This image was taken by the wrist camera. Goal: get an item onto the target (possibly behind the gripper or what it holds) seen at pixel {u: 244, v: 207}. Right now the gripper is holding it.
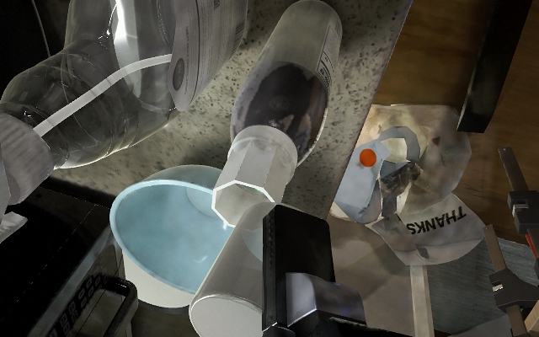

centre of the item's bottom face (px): (282, 240)
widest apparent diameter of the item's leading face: 96 px
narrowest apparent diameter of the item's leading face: 66 px
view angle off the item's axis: 47.5 deg
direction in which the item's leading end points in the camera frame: [0.34, -0.53, 0.78]

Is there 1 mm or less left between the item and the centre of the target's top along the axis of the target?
no
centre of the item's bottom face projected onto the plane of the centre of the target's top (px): (289, 212)

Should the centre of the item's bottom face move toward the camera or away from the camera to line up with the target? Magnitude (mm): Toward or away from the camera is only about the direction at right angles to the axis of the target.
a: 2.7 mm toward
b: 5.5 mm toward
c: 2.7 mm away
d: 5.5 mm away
d

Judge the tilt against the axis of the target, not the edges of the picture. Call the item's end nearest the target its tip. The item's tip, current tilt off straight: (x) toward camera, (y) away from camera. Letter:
y

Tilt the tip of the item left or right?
Left

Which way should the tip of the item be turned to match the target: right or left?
Left
